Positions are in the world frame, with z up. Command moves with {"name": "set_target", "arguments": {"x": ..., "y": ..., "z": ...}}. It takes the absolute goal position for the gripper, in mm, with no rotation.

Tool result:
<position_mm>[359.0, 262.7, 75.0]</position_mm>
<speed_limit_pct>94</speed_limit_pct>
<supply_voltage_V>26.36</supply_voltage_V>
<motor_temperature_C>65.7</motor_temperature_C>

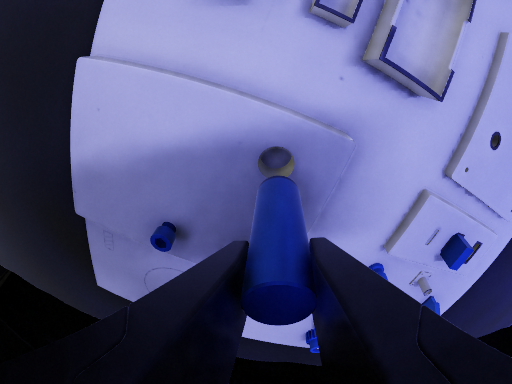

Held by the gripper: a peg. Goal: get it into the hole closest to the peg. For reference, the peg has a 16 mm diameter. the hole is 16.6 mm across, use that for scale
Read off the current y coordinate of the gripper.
262.7
